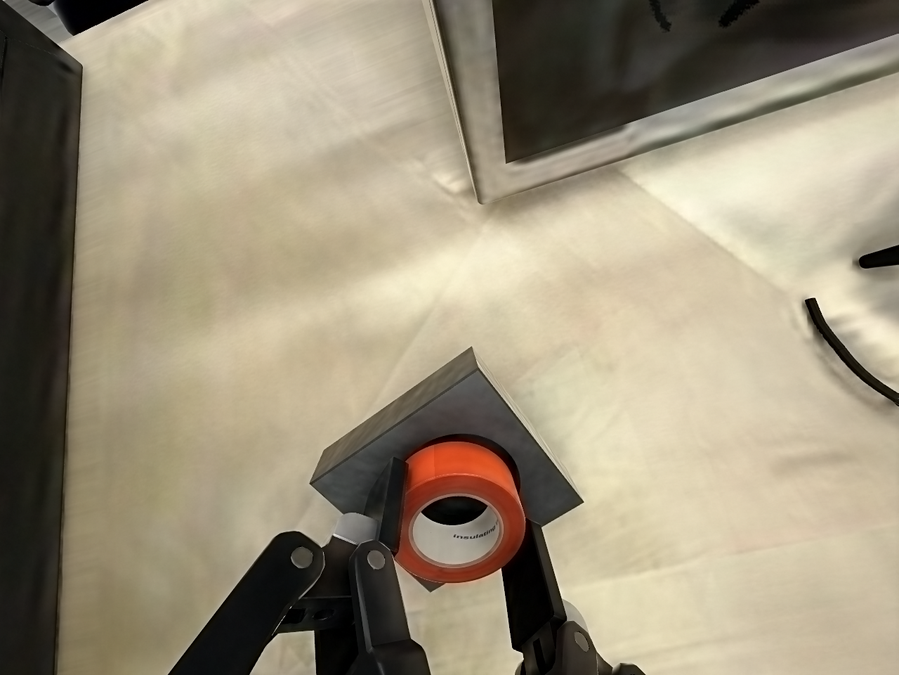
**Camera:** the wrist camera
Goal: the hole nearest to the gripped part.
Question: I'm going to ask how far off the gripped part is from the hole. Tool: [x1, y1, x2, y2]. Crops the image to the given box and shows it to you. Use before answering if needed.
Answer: [310, 350, 590, 630]
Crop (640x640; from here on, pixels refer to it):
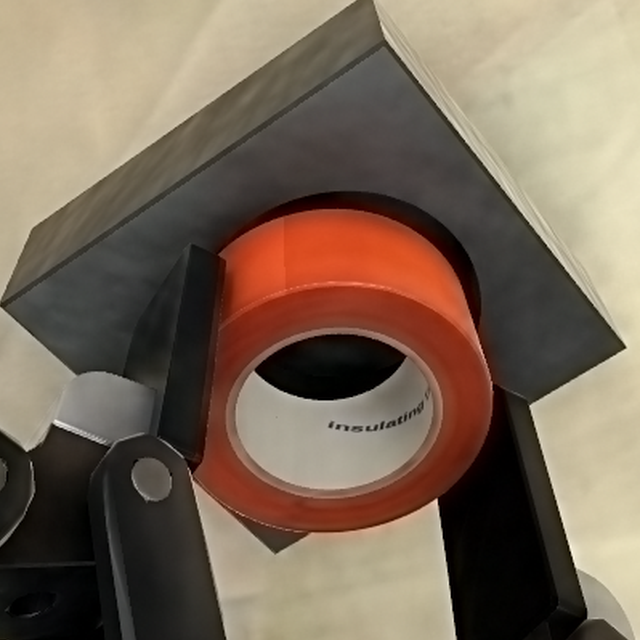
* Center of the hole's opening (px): (341, 314)
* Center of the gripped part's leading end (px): (327, 330)
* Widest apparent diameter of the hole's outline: 284 px
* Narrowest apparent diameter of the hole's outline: 231 px
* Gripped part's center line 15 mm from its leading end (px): (333, 395)
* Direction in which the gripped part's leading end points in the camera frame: [-0.06, -0.32, 0.94]
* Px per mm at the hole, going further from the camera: 4.3
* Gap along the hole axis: 4 mm
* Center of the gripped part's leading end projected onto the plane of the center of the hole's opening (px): (325, 314)
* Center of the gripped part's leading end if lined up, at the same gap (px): (342, 329)

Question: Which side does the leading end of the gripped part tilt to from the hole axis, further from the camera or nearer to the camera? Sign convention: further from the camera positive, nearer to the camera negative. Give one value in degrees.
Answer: 0

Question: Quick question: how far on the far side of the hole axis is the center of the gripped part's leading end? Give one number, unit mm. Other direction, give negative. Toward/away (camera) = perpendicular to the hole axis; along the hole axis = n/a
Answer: 0

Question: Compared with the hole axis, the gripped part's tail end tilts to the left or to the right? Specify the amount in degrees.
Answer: Right, 1 deg

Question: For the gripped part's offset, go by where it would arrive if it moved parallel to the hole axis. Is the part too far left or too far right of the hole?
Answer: left
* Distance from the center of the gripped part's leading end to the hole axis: 3 mm
